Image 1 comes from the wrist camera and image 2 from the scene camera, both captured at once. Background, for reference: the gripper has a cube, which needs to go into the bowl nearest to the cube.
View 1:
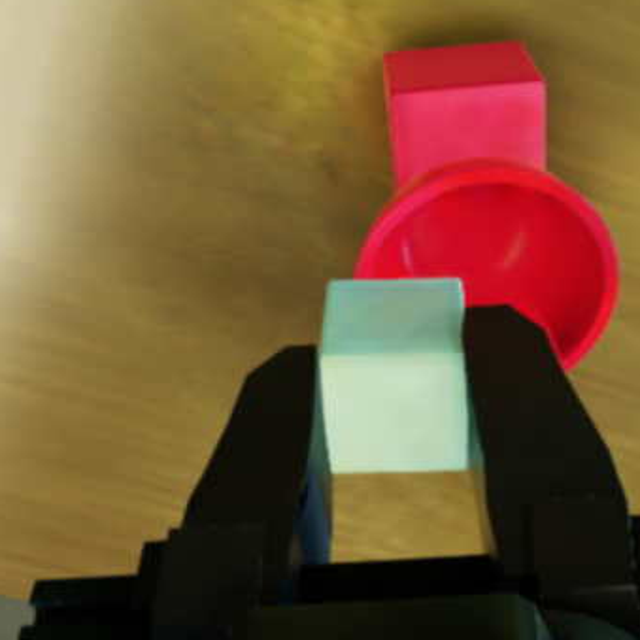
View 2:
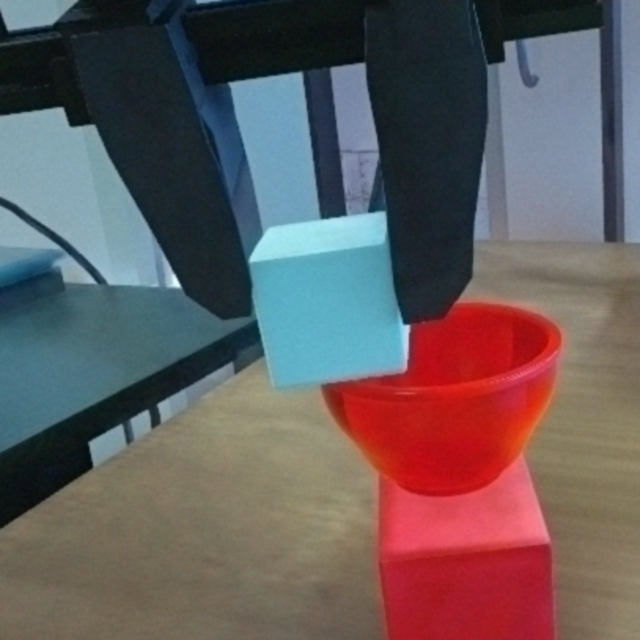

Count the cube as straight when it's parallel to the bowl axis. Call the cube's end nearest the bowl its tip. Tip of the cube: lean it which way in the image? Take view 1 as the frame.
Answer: Left

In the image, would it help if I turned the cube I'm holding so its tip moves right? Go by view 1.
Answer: No

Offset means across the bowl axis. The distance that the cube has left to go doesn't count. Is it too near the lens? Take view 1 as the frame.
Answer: No

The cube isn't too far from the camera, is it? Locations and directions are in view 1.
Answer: Yes, it is.
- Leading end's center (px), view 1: (396, 334)
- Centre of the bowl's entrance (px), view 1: (487, 292)
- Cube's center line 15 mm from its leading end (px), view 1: (396, 384)
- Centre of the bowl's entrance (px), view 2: (436, 341)
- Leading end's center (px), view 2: (346, 357)
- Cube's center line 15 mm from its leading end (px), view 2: (331, 278)
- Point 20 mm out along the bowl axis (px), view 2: (427, 238)
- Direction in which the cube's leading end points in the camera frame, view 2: [0.13, 0.93, 0.34]
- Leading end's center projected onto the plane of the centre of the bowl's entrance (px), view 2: (346, 362)
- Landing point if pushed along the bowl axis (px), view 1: (395, 331)

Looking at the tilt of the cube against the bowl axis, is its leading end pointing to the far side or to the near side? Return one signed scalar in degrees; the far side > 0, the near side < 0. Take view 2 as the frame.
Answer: 0
